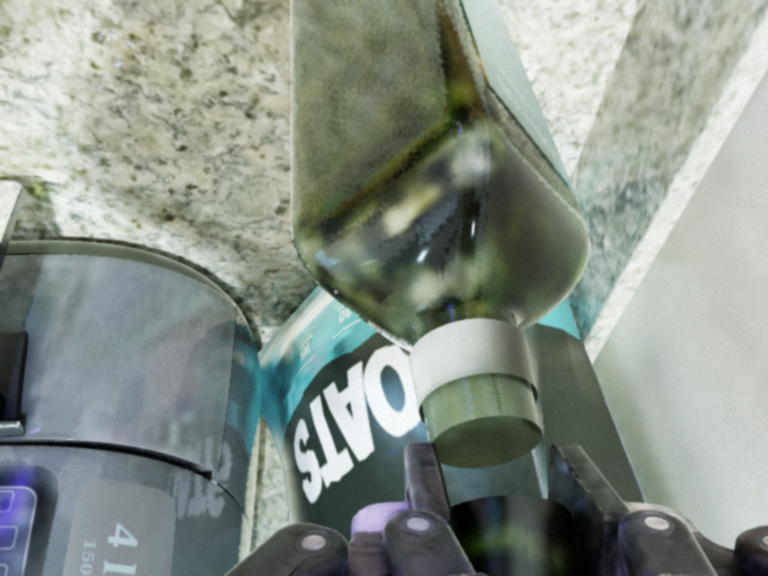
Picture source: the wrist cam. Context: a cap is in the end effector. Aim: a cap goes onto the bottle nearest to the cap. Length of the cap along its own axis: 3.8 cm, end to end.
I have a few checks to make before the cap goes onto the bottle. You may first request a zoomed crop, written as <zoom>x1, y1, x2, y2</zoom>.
<zoom>380, 346, 610, 576</zoom>
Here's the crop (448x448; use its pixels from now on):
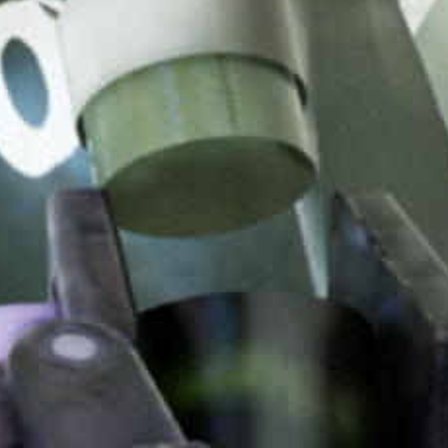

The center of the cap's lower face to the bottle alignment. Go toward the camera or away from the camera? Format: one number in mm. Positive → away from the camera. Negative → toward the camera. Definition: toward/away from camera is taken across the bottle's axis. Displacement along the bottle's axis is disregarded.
0

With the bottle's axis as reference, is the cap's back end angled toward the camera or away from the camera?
toward

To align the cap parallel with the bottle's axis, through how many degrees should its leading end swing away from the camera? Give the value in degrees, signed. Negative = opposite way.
-2

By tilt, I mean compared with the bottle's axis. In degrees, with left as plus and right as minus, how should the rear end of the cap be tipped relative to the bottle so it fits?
-5°

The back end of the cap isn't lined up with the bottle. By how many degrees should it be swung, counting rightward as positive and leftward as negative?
+5°
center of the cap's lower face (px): (237, 345)
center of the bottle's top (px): (206, 190)
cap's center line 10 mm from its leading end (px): (248, 436)
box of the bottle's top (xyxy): [96, 136, 315, 239]
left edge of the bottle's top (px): (97, 209)
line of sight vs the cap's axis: 69 deg
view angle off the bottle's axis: 65 deg
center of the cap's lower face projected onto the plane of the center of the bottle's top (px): (205, 189)
